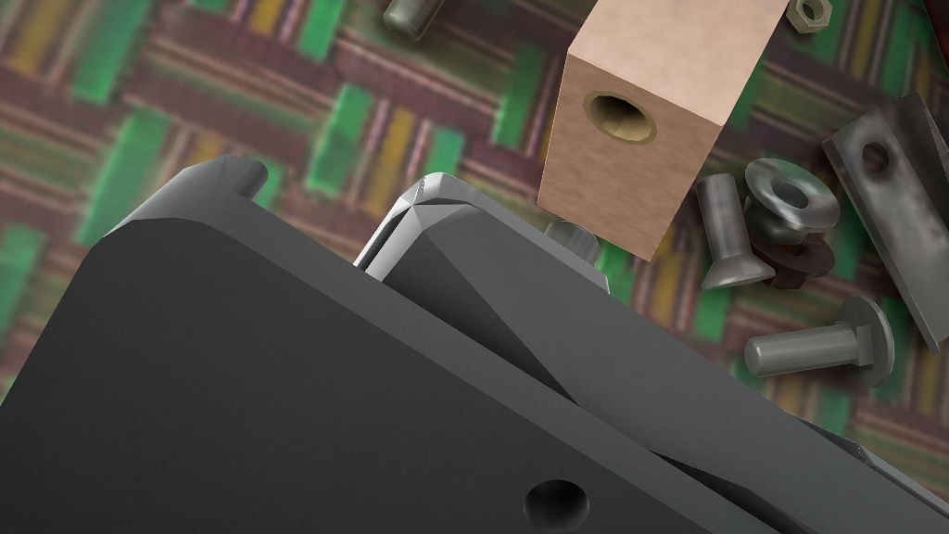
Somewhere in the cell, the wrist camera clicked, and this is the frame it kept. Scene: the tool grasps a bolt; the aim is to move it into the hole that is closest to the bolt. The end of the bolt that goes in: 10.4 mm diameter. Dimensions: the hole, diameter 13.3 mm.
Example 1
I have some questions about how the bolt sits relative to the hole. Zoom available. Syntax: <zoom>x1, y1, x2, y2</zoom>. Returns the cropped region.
<zoom>490, 0, 790, 300</zoom>
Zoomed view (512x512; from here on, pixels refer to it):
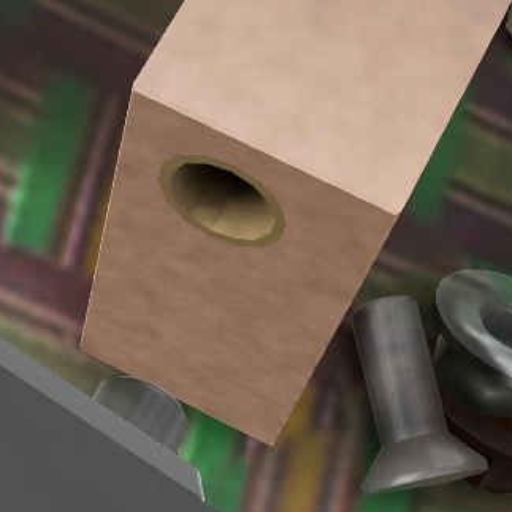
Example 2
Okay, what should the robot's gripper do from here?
Move the bolt 3.8 mm left and 7.4 mm away from the camera. Then slide it straight in.
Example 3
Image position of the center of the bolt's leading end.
(149, 398)
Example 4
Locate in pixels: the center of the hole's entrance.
(221, 202)
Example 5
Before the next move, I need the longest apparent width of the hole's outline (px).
115
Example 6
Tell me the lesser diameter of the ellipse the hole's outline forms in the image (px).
61
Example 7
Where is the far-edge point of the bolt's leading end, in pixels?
(139, 415)
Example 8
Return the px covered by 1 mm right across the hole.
8.7
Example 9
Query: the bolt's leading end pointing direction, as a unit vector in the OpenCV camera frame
[0.49, -0.81, 0.32]
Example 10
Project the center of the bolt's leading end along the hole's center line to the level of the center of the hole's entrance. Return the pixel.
(268, 187)
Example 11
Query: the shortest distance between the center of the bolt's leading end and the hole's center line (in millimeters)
8.3
